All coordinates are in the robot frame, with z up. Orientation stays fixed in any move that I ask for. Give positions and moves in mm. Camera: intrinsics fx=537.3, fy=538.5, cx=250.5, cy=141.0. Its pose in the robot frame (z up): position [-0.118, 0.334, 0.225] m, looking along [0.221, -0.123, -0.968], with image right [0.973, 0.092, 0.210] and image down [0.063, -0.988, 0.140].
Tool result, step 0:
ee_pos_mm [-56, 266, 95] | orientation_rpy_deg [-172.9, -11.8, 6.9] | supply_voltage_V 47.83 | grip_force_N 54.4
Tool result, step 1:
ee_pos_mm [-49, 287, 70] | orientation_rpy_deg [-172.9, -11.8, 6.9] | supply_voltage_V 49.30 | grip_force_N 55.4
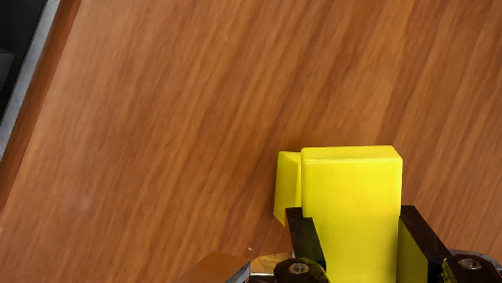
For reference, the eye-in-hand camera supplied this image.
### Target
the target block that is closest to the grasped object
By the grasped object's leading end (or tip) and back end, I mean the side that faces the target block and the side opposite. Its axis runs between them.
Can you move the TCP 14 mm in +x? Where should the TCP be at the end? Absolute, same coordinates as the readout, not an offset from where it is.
[-35, 287, 70]
